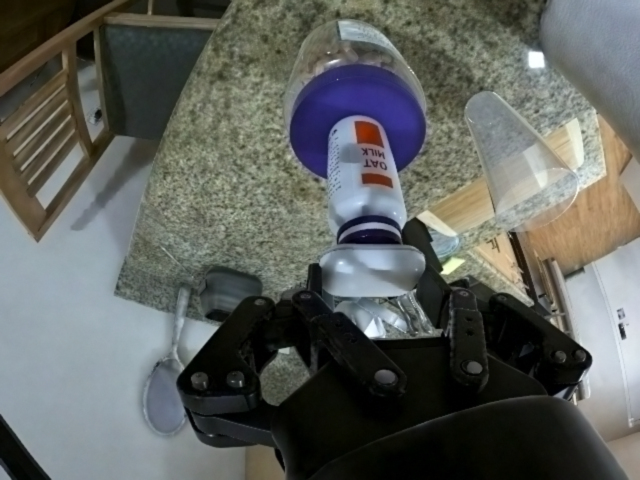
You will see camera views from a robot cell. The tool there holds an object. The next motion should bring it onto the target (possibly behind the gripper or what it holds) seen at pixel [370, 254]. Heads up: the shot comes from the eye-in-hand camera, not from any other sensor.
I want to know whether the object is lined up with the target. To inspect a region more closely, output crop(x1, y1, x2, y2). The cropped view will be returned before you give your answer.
crop(270, 180, 420, 330)
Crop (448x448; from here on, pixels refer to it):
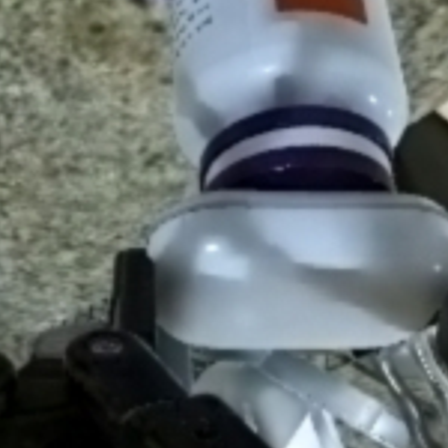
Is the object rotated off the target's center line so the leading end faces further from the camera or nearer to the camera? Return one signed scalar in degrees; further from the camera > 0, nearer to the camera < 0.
0.7
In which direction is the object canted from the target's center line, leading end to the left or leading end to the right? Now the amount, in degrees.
right, 1.0°
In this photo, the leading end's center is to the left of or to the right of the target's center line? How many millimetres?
left, 0.5 mm
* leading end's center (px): [298, 233]
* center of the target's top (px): [300, 221]
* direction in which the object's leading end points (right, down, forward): [0.02, -0.83, 0.55]
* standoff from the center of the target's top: 1.3 mm
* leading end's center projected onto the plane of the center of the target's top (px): [298, 228]
